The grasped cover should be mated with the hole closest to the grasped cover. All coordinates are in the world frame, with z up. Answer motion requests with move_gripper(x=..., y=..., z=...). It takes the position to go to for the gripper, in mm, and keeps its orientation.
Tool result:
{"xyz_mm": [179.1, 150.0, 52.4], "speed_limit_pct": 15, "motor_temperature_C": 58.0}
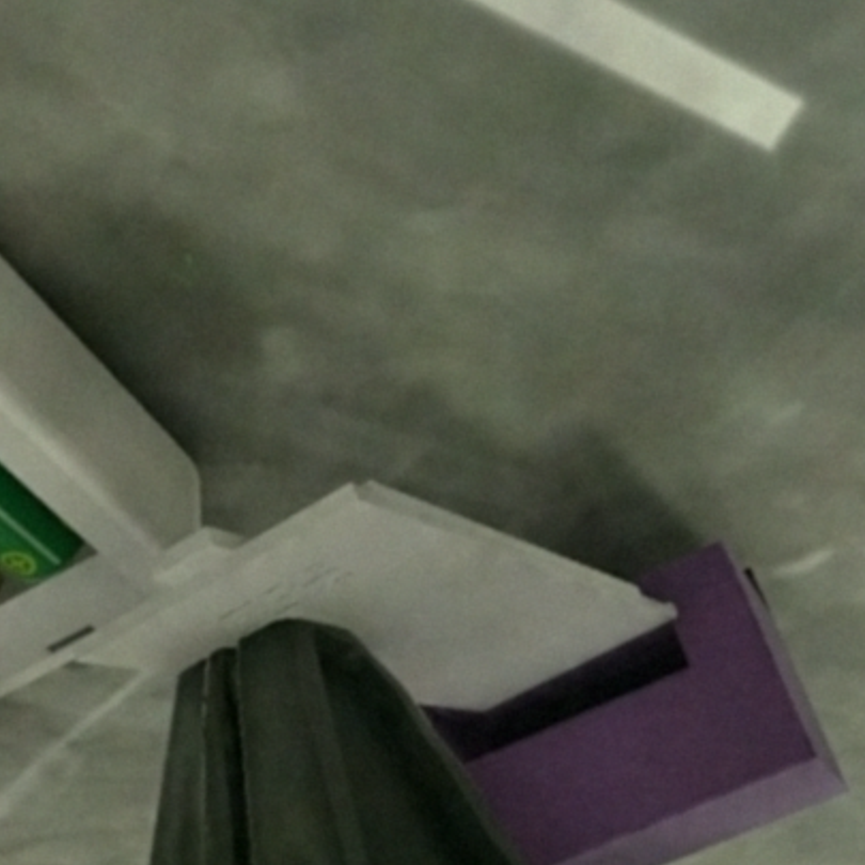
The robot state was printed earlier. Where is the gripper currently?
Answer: [179.1, 150.0, 52.4]
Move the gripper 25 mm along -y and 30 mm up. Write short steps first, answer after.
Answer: Now at [179.1, 150.0, 52.4]
Move by [0.0, -25.0, 30.0]
x: 179.1 + 0.0 = 179.1
y: 150.0 - 25.0 = 125.0
z: 52.4 + 30.0 = 82.4
Answer: move_gripper(x=179.1, y=125.0, z=82.4)
